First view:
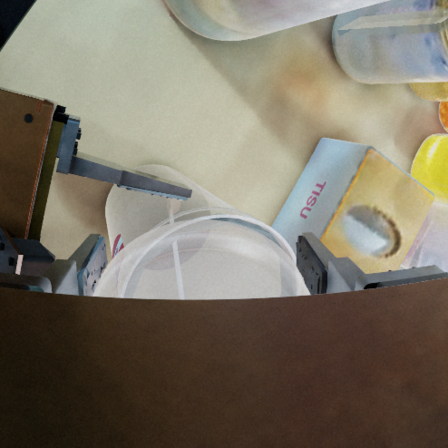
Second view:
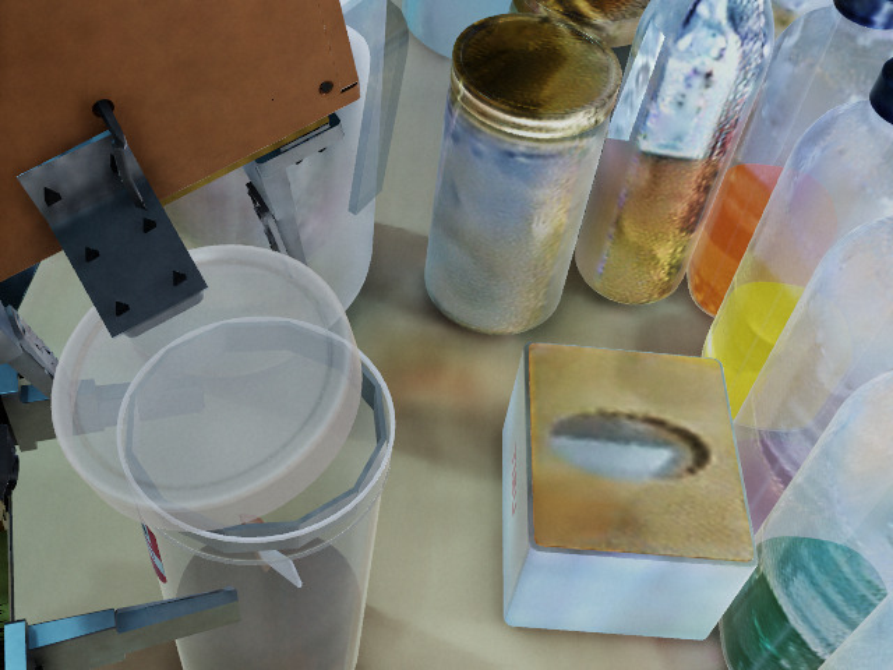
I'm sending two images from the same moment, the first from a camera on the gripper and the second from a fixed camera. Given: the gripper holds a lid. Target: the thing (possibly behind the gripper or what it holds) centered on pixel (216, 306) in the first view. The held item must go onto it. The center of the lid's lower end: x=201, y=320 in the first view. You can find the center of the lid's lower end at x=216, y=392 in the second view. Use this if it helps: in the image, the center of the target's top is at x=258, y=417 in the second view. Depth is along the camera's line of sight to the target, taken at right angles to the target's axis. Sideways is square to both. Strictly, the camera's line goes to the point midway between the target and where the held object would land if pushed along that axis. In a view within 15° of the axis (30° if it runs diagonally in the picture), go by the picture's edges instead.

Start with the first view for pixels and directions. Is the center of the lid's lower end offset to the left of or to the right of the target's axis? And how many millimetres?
Left, 9.6 mm

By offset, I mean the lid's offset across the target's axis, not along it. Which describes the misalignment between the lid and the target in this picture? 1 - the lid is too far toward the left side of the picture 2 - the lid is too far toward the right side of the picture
1

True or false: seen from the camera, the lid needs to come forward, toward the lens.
False

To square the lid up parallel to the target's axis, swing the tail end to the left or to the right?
Right
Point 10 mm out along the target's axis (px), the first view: x=222, y=315
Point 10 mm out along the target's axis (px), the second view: x=257, y=399
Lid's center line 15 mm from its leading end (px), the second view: x=202, y=369
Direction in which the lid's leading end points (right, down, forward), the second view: [0.11, 0.54, 0.84]
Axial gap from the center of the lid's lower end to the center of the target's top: 17.6 mm
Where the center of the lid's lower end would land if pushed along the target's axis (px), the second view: x=219, y=423
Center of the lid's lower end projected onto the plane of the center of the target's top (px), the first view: x=191, y=303

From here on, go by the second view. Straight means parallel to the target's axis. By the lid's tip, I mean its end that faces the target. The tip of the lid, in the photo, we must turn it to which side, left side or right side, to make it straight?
left

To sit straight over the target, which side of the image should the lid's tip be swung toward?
Left
